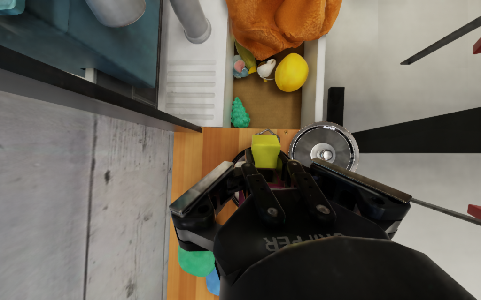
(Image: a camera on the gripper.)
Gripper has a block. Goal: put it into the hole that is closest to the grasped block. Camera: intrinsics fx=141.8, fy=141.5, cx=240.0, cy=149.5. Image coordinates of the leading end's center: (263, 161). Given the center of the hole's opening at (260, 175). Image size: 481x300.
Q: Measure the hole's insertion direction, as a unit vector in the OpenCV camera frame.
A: [-0.02, 0.96, 0.28]

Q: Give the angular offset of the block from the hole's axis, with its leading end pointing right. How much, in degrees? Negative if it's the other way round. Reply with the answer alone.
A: -1

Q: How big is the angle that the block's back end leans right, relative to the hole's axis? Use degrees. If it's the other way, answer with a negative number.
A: 1

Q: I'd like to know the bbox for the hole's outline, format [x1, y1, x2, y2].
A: [246, 168, 276, 182]

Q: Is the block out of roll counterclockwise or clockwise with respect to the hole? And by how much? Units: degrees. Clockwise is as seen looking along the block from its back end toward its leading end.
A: Counterclockwise, 3°

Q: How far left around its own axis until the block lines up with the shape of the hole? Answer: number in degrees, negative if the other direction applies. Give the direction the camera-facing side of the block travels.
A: 3

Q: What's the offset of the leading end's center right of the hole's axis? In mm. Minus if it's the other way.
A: 1.5

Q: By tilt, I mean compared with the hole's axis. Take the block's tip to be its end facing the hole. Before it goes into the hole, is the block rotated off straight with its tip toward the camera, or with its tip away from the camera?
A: It's rotated with its tip away from the camera.

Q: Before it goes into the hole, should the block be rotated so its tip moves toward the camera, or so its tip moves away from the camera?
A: It should be rotated so its tip moves toward the camera.

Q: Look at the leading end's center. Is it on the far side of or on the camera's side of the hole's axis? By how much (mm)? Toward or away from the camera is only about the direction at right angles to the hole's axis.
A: Unclear from this view: somewhere between 2.0 mm to the camera's side and 9.0 mm to the far side. I'd look again from closer, or from another side.

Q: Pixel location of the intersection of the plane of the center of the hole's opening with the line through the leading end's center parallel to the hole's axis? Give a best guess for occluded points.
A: (262, 172)
